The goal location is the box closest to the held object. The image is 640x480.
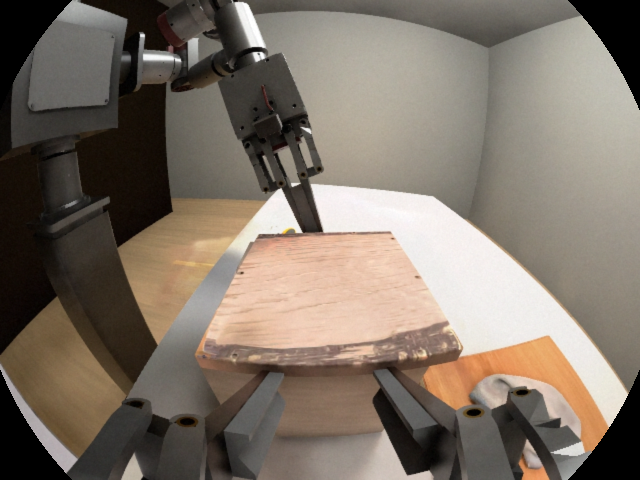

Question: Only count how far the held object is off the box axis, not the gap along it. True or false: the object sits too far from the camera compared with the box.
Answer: False

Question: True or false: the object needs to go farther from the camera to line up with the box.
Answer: True

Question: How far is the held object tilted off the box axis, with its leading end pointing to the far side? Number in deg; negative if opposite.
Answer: -0.7

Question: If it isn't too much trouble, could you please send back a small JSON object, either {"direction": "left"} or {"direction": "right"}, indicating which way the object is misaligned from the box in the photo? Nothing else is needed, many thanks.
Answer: {"direction": "right"}

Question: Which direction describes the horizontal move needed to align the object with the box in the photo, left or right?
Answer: Left

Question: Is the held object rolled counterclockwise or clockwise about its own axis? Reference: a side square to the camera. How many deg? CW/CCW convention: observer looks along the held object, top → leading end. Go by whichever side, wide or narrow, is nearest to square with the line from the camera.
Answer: Counterclockwise, 1.1 degrees

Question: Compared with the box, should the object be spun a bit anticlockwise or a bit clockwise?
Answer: anticlockwise

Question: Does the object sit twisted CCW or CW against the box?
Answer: It sits twisted 2.3° CW.

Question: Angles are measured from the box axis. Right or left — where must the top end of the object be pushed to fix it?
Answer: It must be pushed to the right.

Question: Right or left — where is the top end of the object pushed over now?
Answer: It is pushed over to the left.
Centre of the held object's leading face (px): (327, 286)
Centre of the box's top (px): (314, 287)
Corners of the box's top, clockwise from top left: (249, 241), (375, 245), (433, 363), (195, 361)
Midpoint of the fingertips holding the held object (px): (328, 387)
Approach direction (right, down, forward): [-0.06, 0.90, 0.43]
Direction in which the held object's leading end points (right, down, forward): [0.03, 0.91, 0.41]
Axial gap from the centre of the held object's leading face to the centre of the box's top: 8.5 mm
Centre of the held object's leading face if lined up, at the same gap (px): (314, 279)
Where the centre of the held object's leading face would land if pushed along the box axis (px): (326, 295)
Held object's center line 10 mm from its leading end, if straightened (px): (328, 276)
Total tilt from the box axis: 4.9 degrees
